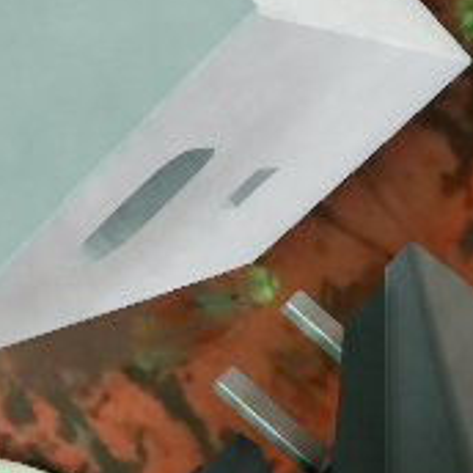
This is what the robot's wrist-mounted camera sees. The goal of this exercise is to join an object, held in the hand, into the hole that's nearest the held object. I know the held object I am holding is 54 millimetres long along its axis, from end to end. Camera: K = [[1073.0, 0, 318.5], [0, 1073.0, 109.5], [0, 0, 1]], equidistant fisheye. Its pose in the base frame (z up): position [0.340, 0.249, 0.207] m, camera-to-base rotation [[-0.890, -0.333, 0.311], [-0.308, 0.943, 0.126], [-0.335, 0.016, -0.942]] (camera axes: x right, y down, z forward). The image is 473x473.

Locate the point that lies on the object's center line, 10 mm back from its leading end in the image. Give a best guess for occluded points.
(318, 394)
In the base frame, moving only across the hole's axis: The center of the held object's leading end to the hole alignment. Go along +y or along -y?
+y
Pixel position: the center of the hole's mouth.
(140, 208)
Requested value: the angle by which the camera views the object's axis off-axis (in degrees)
89°
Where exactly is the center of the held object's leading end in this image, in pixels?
(254, 338)
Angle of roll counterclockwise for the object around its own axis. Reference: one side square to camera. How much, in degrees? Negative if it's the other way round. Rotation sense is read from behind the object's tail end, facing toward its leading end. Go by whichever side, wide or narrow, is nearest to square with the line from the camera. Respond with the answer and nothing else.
23
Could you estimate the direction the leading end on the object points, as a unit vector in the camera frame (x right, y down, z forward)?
[-0.75, -0.65, 0.12]
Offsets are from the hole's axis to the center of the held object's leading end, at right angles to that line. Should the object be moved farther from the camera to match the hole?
Yes
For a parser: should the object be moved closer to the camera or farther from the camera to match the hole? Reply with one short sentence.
It should be moved farther from the camera.
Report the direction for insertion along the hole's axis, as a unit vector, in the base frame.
[0.88, -0.48, 0.00]
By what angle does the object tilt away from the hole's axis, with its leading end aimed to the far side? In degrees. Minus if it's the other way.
-4
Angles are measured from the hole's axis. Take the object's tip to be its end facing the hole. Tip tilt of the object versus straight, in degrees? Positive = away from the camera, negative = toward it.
-4°
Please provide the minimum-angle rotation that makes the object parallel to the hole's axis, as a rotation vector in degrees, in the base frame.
[4, 6, -7]
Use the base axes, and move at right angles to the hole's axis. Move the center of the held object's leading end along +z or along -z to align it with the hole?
-z
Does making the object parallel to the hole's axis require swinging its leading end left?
no
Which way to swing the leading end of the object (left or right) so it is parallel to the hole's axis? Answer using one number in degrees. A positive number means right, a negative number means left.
9
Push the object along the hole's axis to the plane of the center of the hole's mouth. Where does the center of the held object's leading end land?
(145, 199)
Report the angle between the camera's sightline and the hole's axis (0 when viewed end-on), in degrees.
76°
